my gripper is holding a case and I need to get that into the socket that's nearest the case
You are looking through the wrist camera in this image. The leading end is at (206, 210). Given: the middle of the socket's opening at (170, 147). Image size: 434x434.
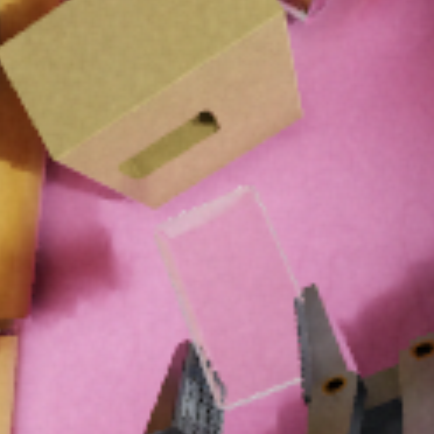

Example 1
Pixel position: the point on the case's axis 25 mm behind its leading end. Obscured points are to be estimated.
(233, 278)
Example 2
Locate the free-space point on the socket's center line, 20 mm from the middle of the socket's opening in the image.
(196, 190)
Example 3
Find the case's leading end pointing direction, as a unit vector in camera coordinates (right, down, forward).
[-0.36, -0.89, 0.27]
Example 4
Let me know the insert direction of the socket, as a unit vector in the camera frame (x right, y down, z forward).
[-0.50, -0.85, 0.17]
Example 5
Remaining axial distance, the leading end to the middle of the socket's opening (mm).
33.9 mm
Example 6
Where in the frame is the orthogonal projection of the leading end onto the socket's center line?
(214, 221)
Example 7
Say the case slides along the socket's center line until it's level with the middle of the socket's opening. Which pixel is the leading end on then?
(158, 128)
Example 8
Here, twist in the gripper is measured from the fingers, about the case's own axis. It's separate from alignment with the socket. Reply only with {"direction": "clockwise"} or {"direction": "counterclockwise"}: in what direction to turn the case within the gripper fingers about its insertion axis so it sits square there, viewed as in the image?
{"direction": "counterclockwise"}
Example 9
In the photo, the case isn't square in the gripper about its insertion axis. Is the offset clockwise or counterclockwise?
Clockwise
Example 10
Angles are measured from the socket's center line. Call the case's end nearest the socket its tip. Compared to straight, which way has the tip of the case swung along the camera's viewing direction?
Away from the camera
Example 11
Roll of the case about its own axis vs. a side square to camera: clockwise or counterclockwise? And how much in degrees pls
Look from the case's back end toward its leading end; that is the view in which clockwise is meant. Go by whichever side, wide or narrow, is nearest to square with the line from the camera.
5 degrees counterclockwise
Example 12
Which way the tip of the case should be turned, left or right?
It should be turned to the left.
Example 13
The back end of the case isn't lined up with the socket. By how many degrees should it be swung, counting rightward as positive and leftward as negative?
+8°
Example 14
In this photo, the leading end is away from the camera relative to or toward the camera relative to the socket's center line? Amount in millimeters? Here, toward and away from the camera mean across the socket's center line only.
Can't tell exactly from this view: probably between 34.0 mm toward and 17.0 mm toward. I'd look again from closer, or from another side.
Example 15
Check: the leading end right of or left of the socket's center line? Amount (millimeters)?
0.5 mm left
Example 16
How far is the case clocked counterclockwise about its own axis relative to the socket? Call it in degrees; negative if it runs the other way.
-3
